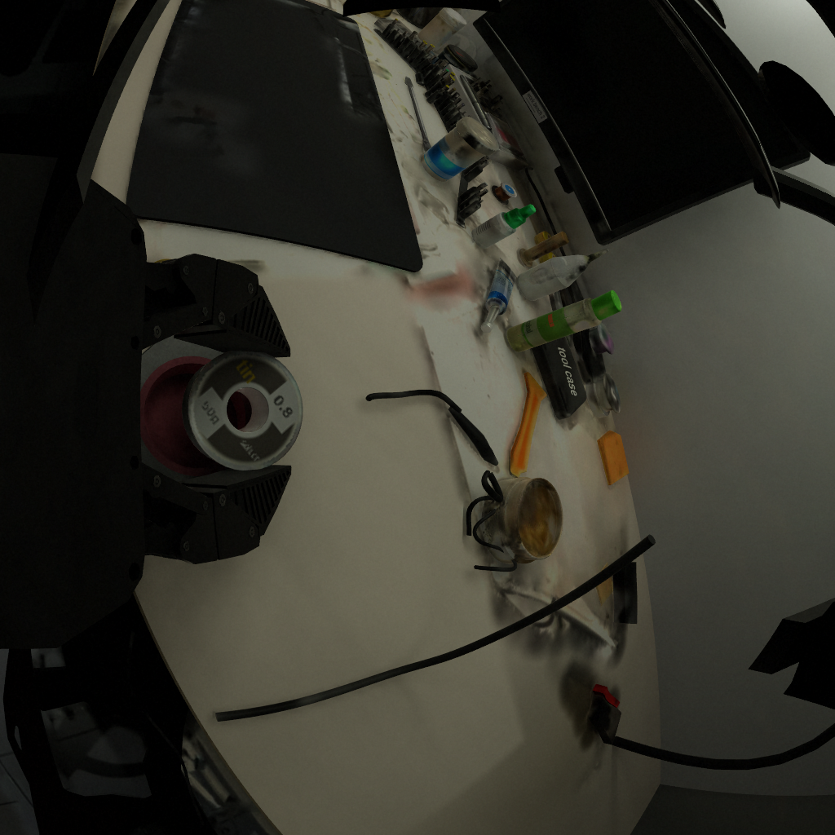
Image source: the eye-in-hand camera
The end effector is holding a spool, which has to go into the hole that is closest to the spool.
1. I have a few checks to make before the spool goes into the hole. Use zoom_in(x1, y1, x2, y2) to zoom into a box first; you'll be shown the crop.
zoom_in(90, 270, 360, 540)
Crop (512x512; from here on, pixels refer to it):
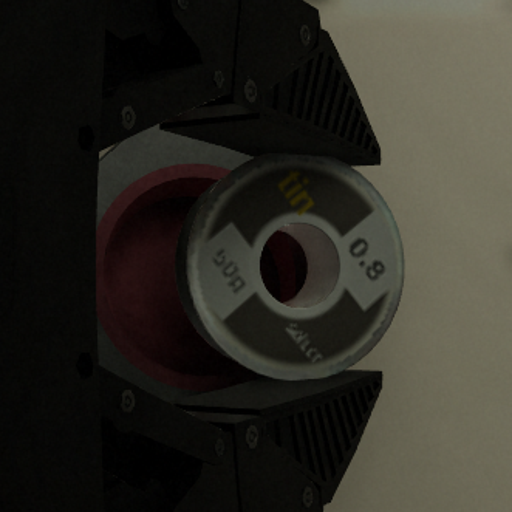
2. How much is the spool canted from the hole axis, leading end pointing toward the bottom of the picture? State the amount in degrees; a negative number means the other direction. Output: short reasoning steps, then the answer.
Leading end at (272, 266)
30 mm back along its center line: (300, 268)
If it were straight, that would be at (301, 238)
The difference has a component of 28.1 px toward the bottom of the picture
At about 3.91 px/mm, that's 28.1 / 3.91 = 7.2 mm
Its upper end leans asin(7.2 / 30) = 14° that way, so its leading end points toward the top of the picture
Final answer: -14
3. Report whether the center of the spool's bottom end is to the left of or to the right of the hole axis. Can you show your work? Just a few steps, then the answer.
Leading end at (272, 266), hole at (201, 274)
Gap along the axis ≈ 10.4 mm
Pushed straight in, it lands at (263, 275)
Its miss has a component of 62.3 px to the right
Scale that way ≈ 3.31 px/mm
Offset = 62.3 / 3.31 = 18.8 mm
Final answer: right
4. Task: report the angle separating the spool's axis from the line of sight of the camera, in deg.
14 degrees
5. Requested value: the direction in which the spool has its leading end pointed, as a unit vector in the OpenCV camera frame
[-0.63, -0.02, 0.78]
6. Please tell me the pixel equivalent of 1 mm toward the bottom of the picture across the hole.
3.4
